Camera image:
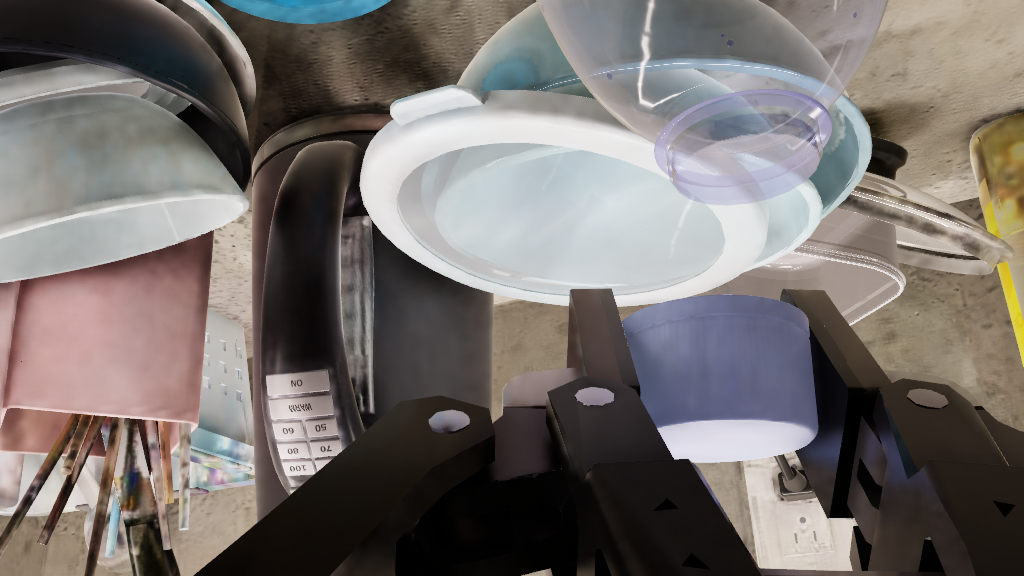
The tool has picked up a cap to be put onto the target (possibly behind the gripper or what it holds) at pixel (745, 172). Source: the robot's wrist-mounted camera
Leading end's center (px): (710, 328)
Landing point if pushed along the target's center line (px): (688, 166)
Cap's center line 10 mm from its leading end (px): (714, 389)

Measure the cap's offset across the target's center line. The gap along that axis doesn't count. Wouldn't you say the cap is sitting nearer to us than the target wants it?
Yes

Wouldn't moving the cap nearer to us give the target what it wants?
No

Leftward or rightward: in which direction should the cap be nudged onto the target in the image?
Rightward
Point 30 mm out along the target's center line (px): (771, 333)
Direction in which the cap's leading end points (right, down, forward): [0.00, -0.93, 0.38]
